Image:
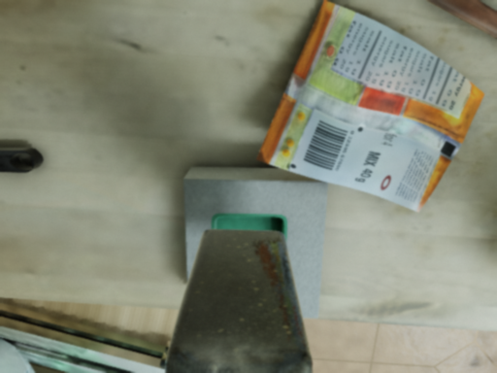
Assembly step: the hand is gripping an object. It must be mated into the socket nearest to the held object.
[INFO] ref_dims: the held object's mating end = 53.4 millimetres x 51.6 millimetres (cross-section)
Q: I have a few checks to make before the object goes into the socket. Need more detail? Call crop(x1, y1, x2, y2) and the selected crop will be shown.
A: crop(90, 100, 350, 360)
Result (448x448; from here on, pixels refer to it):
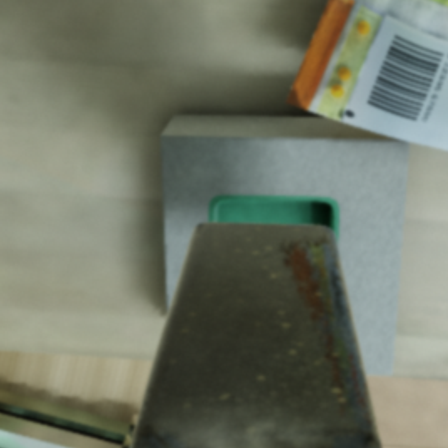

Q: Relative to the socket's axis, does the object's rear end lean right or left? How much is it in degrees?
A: 1° right

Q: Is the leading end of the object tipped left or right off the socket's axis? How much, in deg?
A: 1° left

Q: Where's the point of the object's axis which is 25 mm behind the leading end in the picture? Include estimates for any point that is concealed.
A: (261, 319)

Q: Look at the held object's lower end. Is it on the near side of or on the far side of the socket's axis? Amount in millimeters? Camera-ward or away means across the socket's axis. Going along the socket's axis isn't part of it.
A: 12.1 mm to the near side

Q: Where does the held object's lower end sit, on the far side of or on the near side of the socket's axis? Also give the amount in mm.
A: 12.1 mm to the near side

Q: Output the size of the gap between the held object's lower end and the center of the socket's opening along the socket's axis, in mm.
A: 52.0

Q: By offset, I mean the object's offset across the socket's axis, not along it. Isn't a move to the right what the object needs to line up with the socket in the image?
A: Yes

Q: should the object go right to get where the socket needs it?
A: yes

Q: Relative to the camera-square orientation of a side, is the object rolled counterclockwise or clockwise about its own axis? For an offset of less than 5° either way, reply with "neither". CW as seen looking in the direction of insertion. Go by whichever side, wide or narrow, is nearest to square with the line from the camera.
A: neither

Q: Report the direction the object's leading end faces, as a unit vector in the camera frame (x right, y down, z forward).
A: [0.00, -0.28, 0.96]

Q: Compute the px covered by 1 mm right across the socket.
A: 2.2

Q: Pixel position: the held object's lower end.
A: (262, 284)

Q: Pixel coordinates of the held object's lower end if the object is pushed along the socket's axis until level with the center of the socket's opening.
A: (266, 229)

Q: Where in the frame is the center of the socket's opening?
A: (273, 254)

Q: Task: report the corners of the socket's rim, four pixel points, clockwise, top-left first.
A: (213, 199), (334, 201), (330, 306), (214, 304)
